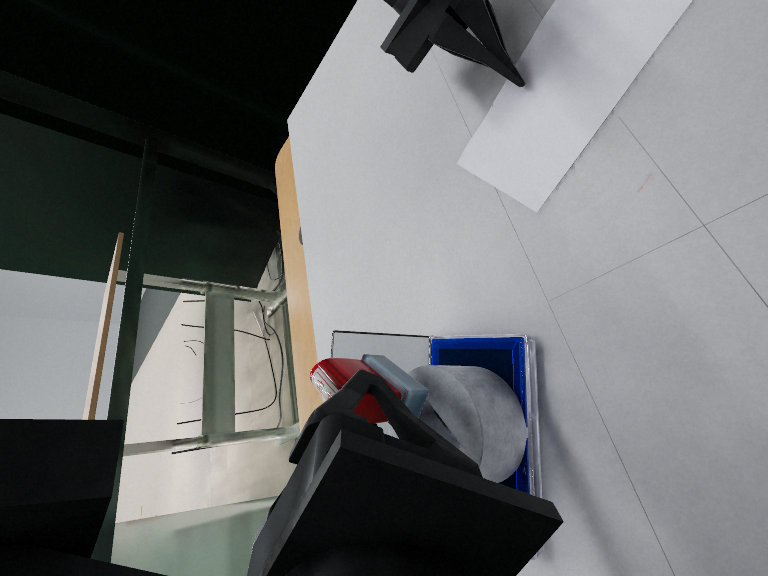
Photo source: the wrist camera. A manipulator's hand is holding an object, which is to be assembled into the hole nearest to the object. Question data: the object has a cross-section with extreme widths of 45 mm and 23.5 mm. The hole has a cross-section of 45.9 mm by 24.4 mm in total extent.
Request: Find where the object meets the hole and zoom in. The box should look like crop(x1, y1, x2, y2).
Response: crop(240, 270, 500, 530)
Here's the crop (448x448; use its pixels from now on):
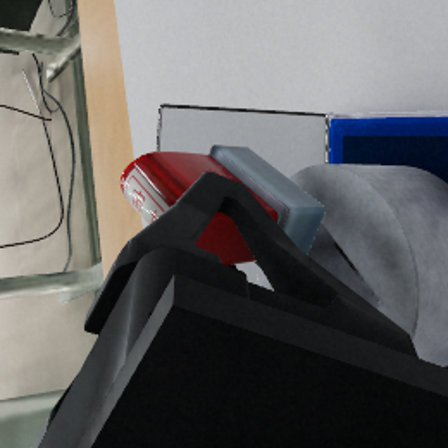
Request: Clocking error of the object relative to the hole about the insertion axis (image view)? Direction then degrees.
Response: CCW 14 deg
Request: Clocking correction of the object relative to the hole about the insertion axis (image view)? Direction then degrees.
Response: CW 14 deg
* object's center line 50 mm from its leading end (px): (158, 206)
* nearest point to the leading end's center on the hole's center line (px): (278, 280)
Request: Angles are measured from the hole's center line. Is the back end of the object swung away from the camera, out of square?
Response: No
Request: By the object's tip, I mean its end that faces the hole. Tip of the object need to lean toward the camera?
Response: Yes
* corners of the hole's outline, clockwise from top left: (308, 205), (381, 302), (346, 350), (279, 249)
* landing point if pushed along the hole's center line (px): (319, 202)
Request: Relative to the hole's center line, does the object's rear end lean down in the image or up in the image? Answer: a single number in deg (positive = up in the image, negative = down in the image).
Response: 0
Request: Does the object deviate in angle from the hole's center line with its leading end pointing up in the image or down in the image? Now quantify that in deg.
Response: 0°
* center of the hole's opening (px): (326, 273)
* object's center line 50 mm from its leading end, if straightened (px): (154, 207)
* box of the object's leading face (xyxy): [226, 145, 327, 270]
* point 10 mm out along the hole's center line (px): (307, 276)
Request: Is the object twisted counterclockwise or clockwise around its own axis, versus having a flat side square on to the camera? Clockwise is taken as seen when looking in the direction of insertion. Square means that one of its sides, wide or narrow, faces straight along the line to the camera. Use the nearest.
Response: clockwise
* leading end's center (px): (272, 203)
